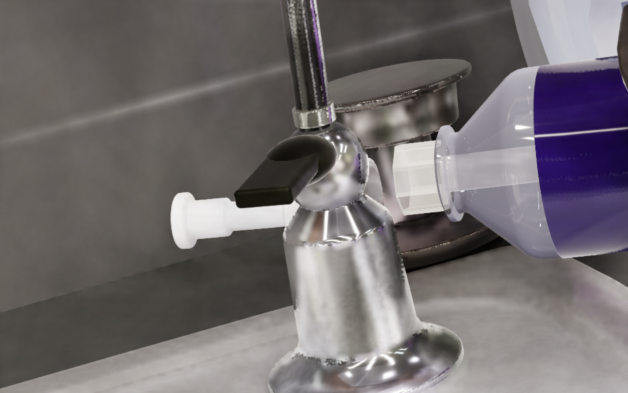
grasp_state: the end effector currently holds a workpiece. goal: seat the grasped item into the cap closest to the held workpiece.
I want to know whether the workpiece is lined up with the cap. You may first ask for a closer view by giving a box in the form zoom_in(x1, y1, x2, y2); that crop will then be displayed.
zoom_in(258, 23, 628, 393)
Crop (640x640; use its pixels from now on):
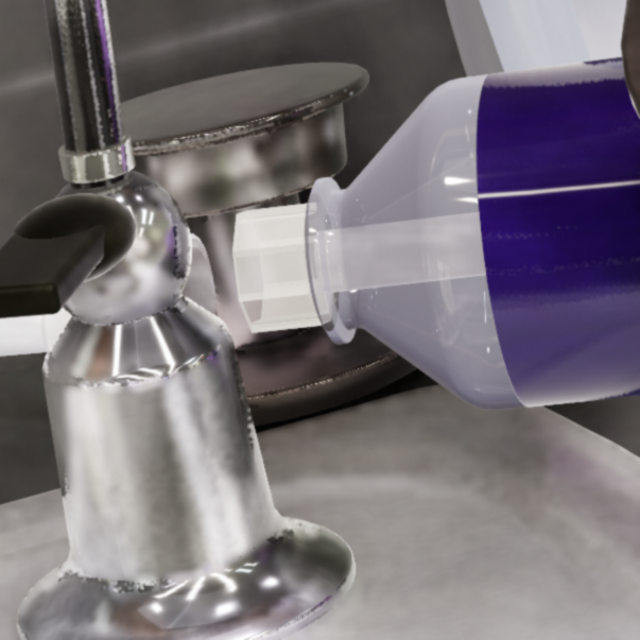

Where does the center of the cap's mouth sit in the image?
(198, 316)

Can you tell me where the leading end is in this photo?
(249, 271)

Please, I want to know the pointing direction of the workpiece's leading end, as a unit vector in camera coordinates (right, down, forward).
[-0.95, 0.11, 0.28]

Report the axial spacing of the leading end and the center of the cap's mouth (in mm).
6

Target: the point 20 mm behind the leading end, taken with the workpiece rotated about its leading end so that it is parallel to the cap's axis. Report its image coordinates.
(385, 262)

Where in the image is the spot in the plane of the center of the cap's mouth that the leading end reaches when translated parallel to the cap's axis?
(210, 273)

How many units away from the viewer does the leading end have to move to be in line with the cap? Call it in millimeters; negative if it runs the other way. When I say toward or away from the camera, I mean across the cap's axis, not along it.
-9

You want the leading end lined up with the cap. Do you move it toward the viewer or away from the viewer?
Toward

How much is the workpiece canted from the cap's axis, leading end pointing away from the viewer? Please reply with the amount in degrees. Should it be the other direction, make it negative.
1

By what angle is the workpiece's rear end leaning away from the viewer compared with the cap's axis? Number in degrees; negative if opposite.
-1

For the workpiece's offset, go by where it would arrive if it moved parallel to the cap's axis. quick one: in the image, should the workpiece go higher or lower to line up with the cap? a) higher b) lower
b

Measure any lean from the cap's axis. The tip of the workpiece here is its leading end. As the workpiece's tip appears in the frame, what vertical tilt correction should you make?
Tip tilted up

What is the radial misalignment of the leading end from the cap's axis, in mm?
11
